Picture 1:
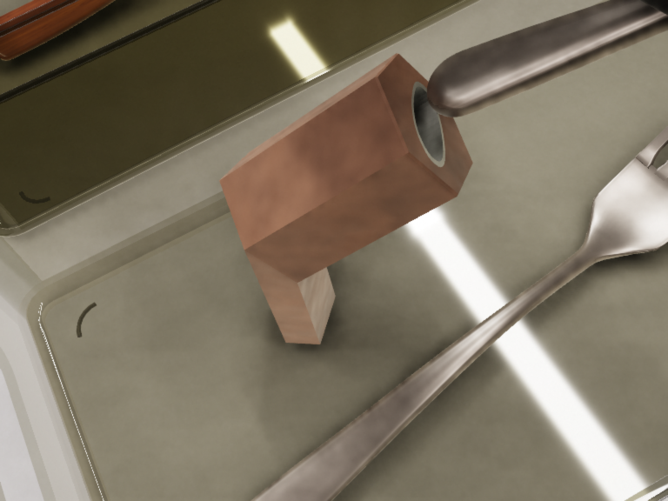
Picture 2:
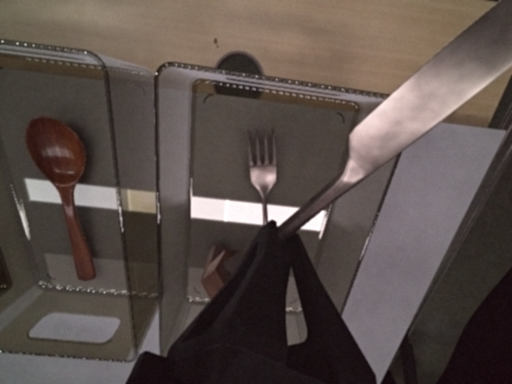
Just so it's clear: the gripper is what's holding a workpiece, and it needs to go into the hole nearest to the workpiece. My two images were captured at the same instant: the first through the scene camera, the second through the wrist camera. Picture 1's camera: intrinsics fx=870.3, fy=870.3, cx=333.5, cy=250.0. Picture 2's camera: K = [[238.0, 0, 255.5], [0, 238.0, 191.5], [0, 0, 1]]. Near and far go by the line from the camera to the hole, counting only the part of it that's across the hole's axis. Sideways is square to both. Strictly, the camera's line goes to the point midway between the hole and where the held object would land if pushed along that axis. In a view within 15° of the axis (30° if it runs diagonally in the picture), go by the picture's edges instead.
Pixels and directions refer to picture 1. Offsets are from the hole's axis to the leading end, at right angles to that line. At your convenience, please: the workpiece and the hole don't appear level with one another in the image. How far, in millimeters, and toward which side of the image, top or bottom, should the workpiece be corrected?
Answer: Toward the bottom, 4.8 mm

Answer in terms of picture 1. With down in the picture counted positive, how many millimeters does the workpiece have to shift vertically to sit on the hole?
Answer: 4.8 mm

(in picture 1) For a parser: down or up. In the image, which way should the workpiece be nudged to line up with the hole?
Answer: down

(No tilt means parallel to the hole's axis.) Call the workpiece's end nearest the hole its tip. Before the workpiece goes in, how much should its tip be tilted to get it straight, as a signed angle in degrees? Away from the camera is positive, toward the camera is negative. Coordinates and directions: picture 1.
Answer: +5°

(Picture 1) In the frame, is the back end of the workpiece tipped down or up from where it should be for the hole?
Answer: down

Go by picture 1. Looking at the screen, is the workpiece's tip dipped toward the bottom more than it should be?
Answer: No
